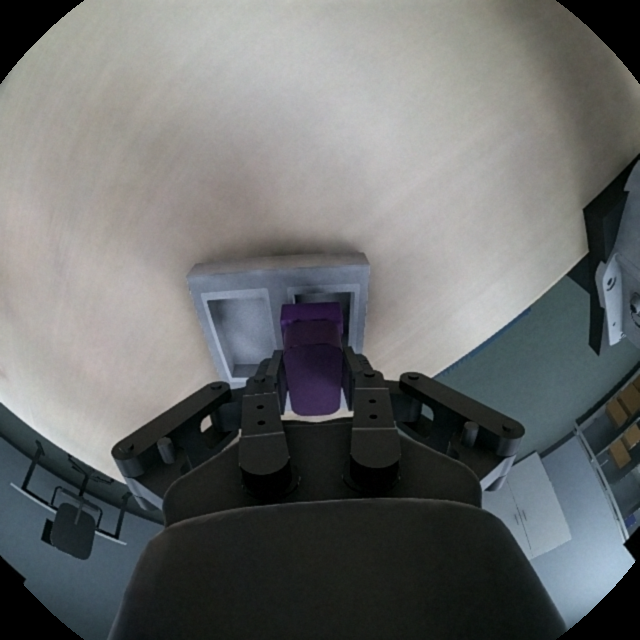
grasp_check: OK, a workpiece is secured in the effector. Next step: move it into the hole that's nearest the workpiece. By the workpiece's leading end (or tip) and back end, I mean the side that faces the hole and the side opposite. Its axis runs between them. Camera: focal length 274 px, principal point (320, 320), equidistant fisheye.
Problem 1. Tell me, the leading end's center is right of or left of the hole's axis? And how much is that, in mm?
left, 7.6 mm

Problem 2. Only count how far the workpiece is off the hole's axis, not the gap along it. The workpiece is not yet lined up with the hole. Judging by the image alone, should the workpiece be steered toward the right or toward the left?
Toward the right

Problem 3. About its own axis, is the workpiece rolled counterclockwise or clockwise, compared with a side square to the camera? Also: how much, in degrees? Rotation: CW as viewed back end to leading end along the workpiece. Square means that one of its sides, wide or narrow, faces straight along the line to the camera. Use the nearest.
0 degrees

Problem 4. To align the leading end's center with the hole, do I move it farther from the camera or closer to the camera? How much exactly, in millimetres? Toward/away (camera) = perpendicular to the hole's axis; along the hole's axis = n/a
closer, 2.5 mm

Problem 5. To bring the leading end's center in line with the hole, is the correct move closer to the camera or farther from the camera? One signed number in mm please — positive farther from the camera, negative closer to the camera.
-2.5
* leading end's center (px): (312, 345)
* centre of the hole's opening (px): (324, 339)
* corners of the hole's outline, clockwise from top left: (292, 294), (354, 291), (349, 373), (300, 376)
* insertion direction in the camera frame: [-0.05, -0.59, 0.80]
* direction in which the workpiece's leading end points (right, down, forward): [-0.06, -0.61, 0.79]
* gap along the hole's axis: 1.9 mm
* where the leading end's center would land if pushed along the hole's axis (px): (312, 343)
